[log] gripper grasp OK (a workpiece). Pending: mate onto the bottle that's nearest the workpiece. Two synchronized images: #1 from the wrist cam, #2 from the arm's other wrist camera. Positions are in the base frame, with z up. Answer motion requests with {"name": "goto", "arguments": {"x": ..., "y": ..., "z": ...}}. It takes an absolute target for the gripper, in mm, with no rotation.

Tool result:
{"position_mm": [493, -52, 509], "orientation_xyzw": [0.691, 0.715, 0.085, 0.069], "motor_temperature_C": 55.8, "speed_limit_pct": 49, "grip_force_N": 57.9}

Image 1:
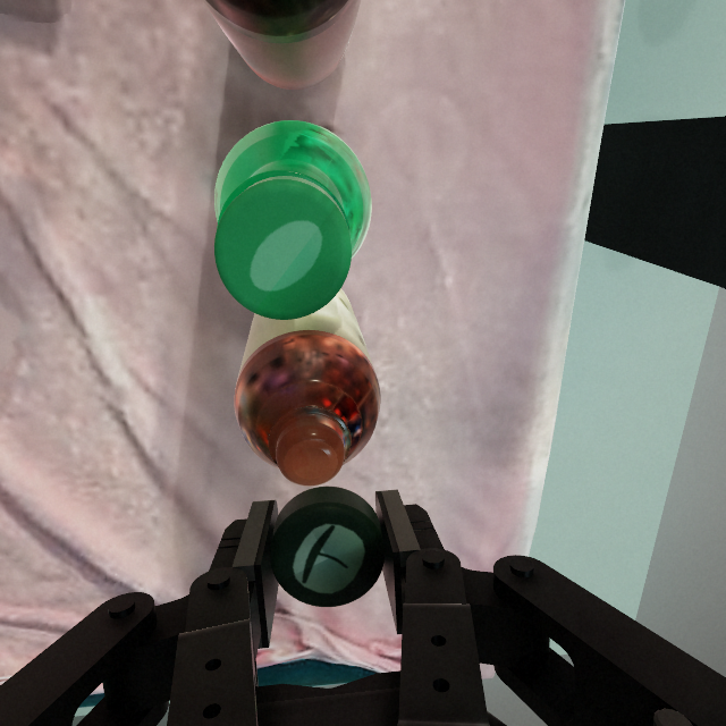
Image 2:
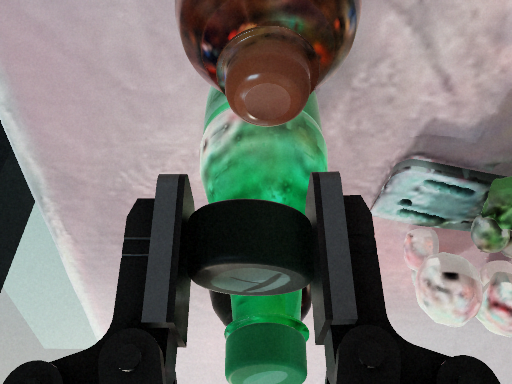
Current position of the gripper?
[493, -52, 509]

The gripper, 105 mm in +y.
{"name": "goto", "arguments": {"x": 493, "y": 53, "z": 509}}
